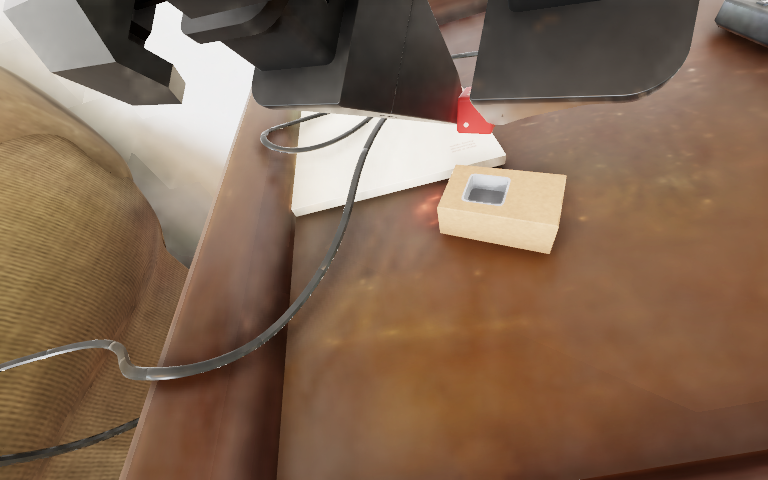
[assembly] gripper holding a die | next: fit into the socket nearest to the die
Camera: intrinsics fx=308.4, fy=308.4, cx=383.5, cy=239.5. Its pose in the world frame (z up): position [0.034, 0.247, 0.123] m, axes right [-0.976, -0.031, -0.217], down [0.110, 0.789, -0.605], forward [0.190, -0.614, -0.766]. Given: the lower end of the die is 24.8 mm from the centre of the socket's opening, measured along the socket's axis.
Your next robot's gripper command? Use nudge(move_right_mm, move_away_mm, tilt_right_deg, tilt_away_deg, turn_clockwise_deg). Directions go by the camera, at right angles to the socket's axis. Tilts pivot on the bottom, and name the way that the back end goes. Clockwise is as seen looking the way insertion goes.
nudge(4.5, -10.2, -2, -11, 2)

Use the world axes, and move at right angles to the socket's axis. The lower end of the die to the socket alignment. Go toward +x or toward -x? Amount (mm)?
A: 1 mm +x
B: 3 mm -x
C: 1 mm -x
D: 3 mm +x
B

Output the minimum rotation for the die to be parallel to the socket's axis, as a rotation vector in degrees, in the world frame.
[-10, 4, 0]

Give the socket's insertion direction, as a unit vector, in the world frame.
[0.00, 0.00, -1.00]

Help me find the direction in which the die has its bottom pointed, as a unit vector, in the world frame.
[0.07, 0.18, -0.98]

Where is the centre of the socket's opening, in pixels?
[486, 189]

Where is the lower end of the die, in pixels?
[477, 127]

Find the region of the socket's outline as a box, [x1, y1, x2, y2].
[462, 174, 509, 205]

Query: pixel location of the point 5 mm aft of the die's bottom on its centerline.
[477, 115]

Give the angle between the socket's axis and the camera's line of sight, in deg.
46 degrees

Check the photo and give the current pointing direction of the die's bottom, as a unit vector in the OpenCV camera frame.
[0.14, 0.74, 0.66]

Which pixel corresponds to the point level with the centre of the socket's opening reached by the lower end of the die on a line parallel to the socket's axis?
[476, 174]

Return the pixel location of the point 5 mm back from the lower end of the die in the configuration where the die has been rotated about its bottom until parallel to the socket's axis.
[477, 116]

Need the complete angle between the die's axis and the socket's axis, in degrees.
11 degrees
